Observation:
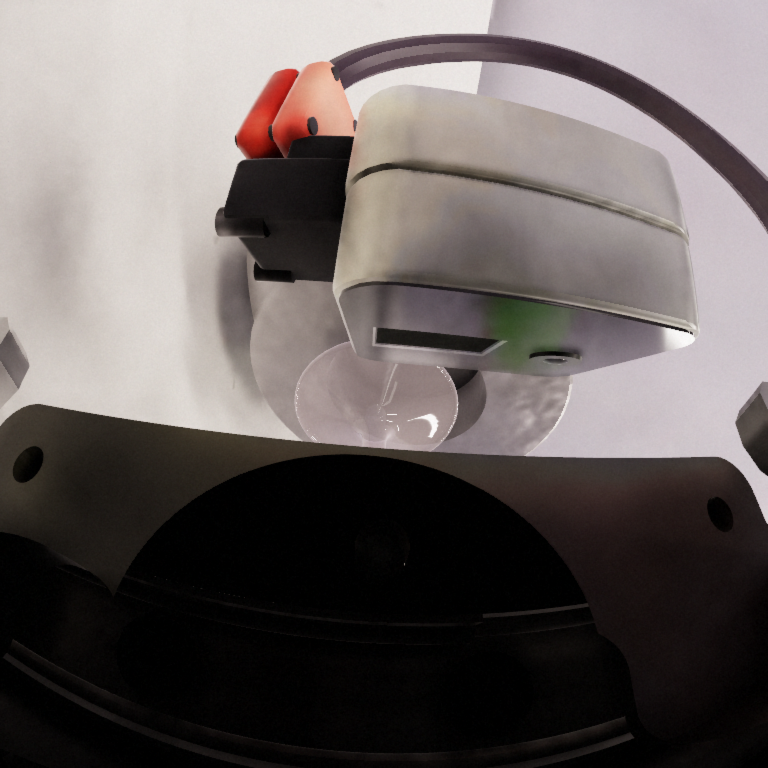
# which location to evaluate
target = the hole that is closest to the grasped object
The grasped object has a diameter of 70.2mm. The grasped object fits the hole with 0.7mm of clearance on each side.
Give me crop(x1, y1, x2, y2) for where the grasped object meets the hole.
crop(230, 220, 560, 550)
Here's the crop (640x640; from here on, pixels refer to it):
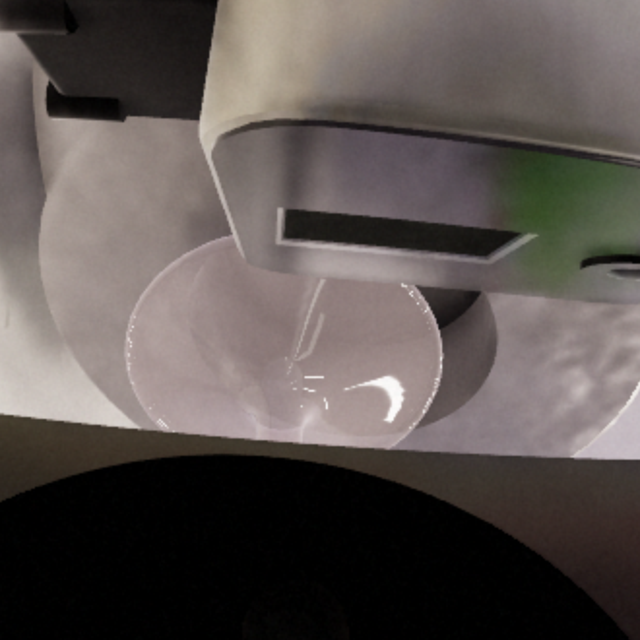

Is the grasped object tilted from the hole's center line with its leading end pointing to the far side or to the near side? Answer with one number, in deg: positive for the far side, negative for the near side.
9

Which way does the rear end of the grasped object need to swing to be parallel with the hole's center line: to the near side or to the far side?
Far side

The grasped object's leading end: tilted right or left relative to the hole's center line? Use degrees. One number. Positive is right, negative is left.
-7

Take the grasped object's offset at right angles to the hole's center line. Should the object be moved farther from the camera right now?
No

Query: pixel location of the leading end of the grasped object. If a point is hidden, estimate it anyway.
(283, 363)

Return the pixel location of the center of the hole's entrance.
(339, 341)

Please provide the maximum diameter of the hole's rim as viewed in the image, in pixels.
312 px

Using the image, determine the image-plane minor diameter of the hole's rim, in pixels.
217 px

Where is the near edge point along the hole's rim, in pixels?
(370, 218)

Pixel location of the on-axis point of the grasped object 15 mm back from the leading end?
(280, 410)

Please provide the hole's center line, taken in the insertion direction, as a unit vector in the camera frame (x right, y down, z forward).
[0.17, -0.69, 0.70]

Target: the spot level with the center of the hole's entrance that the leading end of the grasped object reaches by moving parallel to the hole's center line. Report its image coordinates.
(290, 335)

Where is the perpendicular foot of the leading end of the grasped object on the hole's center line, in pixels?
(334, 369)
